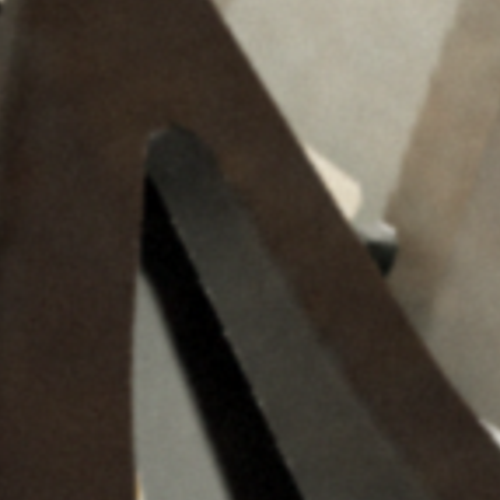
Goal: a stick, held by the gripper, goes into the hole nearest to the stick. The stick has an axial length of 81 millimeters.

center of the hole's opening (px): [363, 259]
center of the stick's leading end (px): [340, 209]
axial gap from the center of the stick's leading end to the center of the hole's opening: 0.0051 m
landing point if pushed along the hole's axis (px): [379, 236]
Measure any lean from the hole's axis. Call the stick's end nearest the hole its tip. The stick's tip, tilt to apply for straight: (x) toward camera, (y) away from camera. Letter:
y
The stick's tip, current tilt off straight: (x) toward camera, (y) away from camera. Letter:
x
